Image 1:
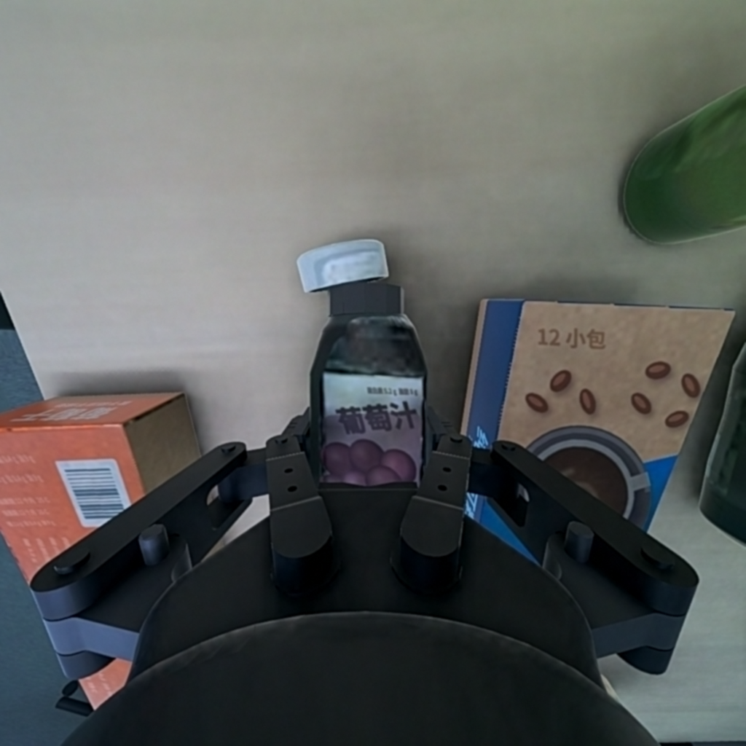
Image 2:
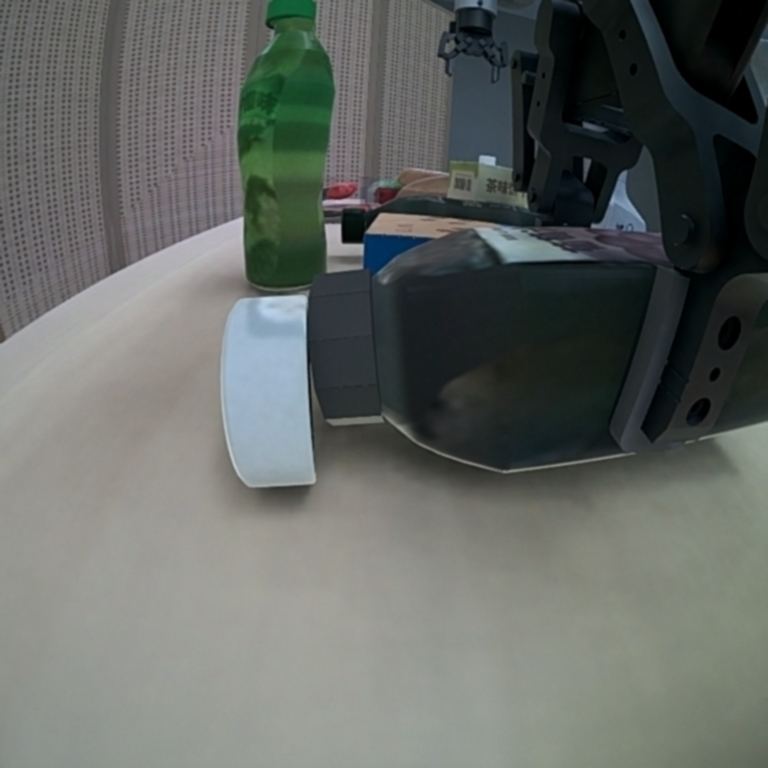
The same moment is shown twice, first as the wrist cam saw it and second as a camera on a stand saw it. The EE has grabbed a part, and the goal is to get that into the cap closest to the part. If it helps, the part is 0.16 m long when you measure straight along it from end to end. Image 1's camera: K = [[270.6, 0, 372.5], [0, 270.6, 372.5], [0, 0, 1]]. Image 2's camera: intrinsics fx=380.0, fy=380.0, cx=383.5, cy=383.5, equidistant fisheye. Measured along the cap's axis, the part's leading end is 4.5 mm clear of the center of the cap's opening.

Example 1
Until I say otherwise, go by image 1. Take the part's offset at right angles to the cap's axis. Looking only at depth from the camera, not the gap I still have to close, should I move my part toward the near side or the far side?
Toward the far side.
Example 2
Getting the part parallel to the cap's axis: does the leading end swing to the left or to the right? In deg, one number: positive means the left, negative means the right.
+10
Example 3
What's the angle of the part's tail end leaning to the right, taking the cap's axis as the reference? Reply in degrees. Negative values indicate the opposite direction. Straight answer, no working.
-10
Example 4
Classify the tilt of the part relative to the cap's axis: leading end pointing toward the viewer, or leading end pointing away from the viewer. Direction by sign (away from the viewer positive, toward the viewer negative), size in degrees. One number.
+8
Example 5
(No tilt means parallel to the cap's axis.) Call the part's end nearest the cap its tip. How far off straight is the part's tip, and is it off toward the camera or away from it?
8°, away from the camera
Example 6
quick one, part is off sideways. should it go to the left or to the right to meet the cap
to the left
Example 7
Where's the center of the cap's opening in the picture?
(346,284)
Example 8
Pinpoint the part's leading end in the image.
(365,289)
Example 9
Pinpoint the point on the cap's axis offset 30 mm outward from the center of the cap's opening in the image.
(358,342)
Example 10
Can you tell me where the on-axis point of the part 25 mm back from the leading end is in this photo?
(366,341)
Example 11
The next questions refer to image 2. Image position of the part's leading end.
(326,349)
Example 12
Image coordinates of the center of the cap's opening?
(309,389)
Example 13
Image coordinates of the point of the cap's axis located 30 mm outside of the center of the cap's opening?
(435,383)
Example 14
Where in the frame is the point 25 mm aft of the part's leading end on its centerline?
(429,339)
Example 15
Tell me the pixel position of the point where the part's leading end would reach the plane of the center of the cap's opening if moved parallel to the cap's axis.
(308,349)
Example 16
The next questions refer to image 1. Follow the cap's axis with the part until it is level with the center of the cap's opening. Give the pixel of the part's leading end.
(363,280)
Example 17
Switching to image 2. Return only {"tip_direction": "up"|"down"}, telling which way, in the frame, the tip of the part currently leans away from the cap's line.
{"tip_direction": "down"}
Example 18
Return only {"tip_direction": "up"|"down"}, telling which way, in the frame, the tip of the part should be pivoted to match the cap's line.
{"tip_direction": "up"}
